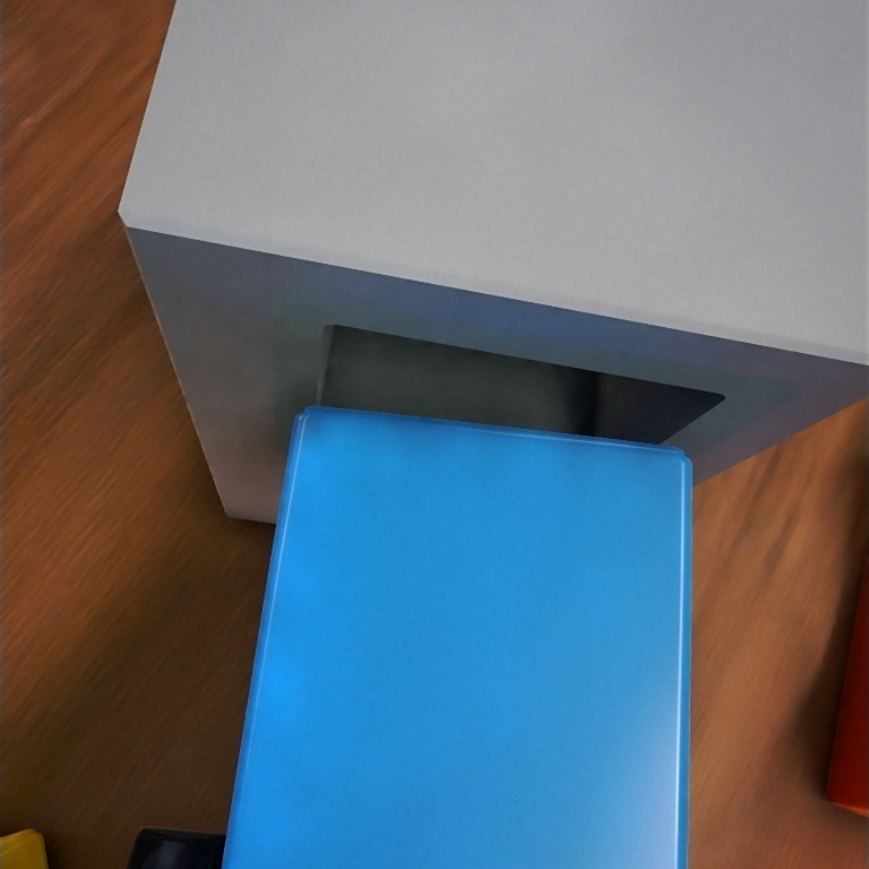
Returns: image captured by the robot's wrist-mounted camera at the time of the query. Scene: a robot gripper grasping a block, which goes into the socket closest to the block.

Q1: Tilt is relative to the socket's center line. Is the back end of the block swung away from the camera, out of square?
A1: Yes
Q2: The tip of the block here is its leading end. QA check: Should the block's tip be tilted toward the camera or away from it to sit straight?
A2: The tip should be tilted 3° away from the camera.
